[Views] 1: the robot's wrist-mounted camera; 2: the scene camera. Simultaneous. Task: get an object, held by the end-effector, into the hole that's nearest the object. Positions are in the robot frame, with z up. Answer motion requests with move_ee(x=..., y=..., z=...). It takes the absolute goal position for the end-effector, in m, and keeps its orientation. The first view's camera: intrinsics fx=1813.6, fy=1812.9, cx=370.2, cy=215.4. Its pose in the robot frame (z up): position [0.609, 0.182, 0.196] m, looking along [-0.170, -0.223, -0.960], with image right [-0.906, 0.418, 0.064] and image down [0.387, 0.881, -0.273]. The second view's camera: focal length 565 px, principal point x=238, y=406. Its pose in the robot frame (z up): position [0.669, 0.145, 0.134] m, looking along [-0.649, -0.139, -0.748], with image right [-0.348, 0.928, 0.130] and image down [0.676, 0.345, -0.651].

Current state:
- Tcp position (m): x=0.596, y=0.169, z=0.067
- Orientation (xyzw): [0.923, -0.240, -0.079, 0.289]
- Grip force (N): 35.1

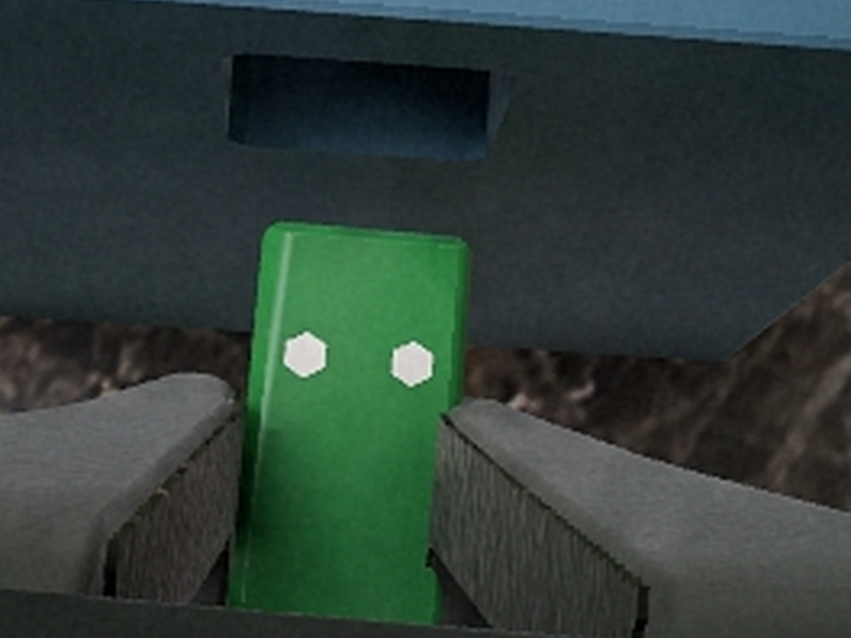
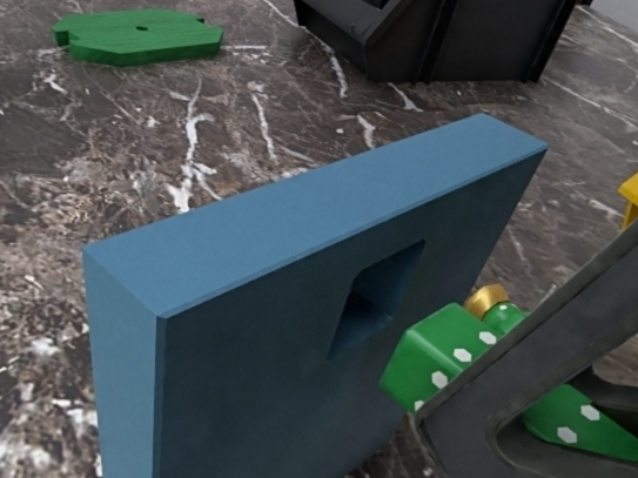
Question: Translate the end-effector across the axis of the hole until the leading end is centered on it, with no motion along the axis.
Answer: move_ee(x=0.597, y=0.169, z=0.070)
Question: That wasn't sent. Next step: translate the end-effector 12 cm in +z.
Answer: move_ee(x=0.596, y=0.169, z=0.187)
